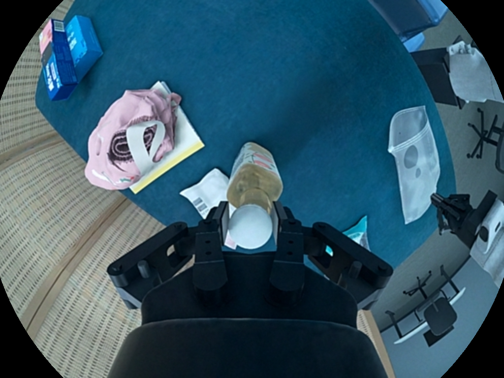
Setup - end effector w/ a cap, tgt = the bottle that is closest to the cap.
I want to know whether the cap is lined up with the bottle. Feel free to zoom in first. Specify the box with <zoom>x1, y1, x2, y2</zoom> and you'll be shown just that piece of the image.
<zoom>200, 180, 300, 280</zoom>
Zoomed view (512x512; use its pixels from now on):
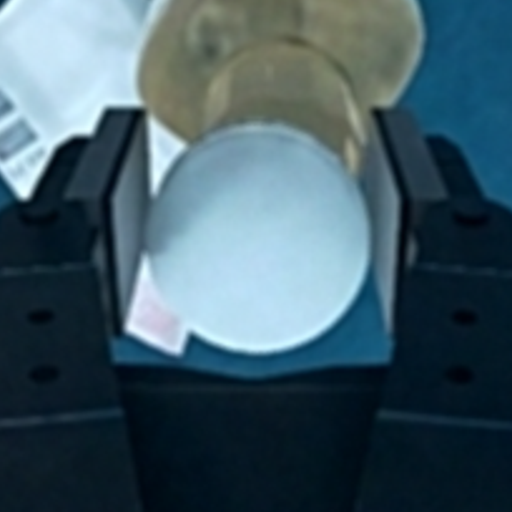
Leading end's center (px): (258, 226)
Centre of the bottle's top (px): (281, 164)
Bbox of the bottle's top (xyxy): [199, 92, 363, 230]
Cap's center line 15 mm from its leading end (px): (257, 239)
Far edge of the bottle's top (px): (282, 231)
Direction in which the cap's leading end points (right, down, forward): [0.00, 0.05, 1.00]
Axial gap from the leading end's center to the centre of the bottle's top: 19 mm
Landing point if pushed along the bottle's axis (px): (258, 166)
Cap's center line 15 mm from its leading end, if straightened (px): (257, 281)
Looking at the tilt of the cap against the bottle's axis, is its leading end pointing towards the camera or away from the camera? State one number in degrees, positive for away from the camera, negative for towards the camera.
29
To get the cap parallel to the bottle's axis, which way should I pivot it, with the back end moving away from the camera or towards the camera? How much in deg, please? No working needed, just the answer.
Away, 29°
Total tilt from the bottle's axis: 29°
